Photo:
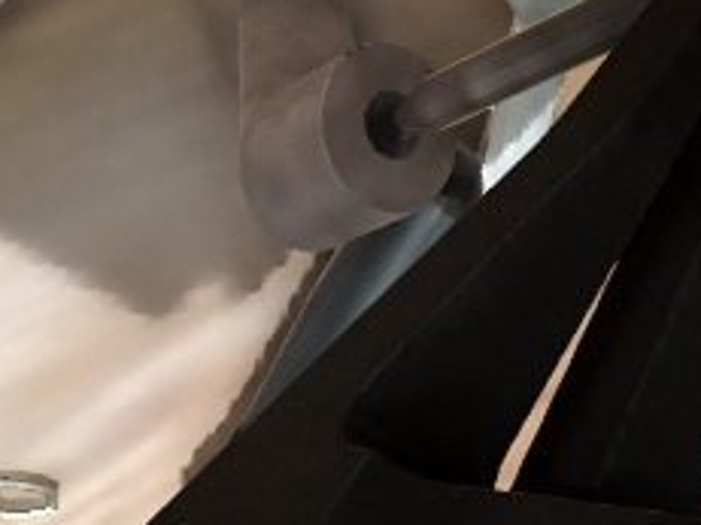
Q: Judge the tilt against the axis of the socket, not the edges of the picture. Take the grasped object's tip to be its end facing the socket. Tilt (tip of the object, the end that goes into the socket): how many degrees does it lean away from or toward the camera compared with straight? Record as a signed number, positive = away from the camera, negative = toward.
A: -6°
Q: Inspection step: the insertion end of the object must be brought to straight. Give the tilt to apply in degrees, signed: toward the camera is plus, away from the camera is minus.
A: -6°
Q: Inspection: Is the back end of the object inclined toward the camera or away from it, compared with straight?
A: The back end is inclined 6° away from the camera.
